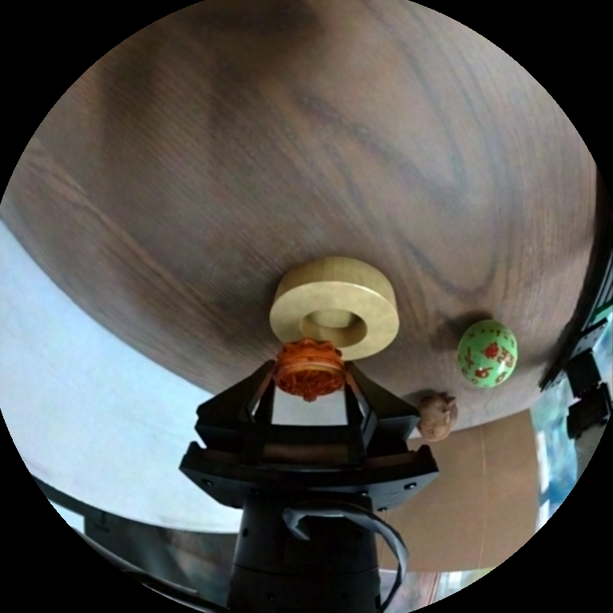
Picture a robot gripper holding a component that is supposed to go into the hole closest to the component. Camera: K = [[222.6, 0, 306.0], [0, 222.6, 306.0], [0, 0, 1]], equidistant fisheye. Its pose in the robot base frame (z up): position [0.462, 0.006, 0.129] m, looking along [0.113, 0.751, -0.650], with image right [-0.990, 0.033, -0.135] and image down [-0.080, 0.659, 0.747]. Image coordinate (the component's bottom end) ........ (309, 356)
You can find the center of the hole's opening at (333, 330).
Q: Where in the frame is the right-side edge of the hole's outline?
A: (366, 333)
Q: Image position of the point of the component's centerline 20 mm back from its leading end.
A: (309, 379)
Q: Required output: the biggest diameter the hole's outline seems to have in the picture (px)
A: 68
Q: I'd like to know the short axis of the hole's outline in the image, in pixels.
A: 40
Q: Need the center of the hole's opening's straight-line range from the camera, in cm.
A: 17.6 cm
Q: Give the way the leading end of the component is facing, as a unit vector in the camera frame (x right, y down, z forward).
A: [0.00, -0.70, 0.71]
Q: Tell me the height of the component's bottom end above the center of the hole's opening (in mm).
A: 21.3
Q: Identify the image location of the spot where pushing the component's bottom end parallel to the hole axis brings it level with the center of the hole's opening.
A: (312, 333)
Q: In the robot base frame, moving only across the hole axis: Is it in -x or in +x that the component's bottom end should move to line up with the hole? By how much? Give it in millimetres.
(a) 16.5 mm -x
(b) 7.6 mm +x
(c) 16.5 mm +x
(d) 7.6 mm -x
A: a
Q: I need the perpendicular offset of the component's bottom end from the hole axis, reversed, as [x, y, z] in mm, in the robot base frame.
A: [-16.5, -6.9, 0.0]
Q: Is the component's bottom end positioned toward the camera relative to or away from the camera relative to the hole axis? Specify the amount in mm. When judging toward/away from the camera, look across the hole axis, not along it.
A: 7.5 mm away
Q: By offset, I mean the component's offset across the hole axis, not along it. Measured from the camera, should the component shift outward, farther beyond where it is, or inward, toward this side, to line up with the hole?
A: Inward
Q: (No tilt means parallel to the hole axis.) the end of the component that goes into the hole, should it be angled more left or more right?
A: right
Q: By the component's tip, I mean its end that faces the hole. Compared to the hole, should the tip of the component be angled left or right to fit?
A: Right.
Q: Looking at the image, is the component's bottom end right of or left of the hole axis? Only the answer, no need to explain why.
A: Left
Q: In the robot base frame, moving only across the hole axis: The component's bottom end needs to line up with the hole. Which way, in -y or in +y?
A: -y
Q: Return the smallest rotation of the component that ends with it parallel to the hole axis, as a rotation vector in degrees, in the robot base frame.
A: [-4, 8, 0]
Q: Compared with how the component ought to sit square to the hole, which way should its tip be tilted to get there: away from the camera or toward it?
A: Toward it
